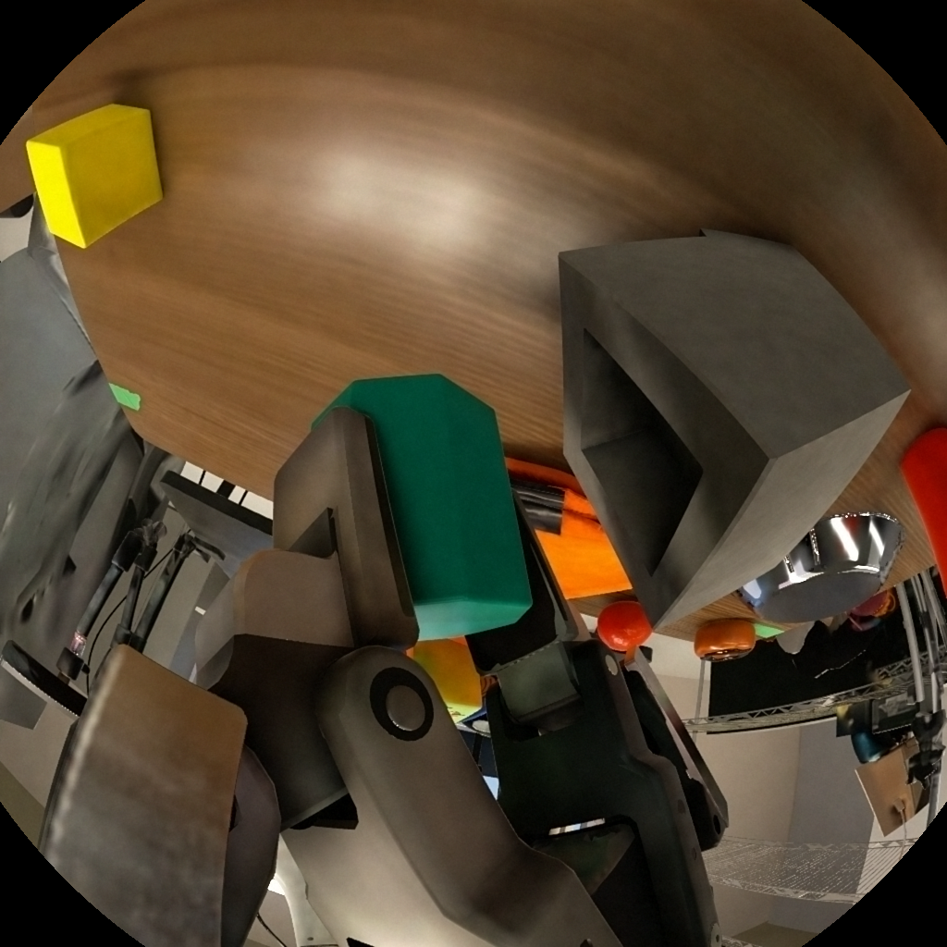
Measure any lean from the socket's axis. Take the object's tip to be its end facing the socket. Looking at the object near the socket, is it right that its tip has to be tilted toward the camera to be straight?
Yes

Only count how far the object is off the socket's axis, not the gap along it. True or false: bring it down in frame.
False

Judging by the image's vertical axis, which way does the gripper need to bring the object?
Up

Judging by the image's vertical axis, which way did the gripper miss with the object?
Down

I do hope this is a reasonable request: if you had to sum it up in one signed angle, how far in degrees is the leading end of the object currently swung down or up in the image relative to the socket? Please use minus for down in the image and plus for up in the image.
-12°
